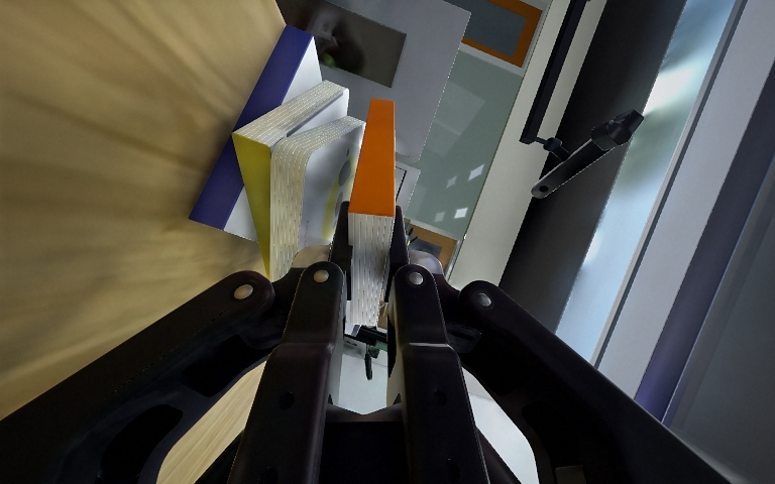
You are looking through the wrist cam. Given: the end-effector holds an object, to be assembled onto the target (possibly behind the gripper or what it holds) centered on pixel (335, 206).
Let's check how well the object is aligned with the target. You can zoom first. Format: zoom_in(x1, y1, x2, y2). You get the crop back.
zoom_in(130, 30, 530, 430)
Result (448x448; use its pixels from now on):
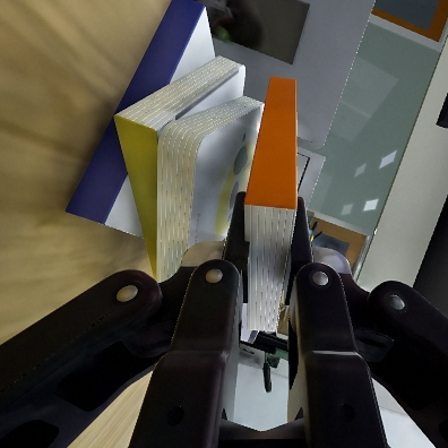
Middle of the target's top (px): x=230, y=197
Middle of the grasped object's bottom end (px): x=257, y=205
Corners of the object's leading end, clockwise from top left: x=267, y=75, x=263, y=206, x=247, y=334, x=238, y=201
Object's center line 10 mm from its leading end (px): x=276, y=206
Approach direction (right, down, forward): [-0.95, -0.32, -0.06]
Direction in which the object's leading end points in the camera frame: [-0.99, -0.08, -0.06]
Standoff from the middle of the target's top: 17 mm
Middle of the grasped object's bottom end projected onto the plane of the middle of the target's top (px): x=226, y=194
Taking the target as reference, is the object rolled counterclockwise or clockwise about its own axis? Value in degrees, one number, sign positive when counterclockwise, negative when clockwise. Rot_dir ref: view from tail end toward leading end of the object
12
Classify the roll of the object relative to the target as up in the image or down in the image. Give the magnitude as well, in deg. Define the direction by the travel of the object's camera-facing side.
12 degrees down
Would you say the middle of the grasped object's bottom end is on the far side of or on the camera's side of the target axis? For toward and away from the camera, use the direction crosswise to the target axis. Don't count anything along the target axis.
Camera's side
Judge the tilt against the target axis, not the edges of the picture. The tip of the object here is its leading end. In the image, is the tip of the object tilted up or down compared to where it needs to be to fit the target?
down
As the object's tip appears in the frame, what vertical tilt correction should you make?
Tip tilted up
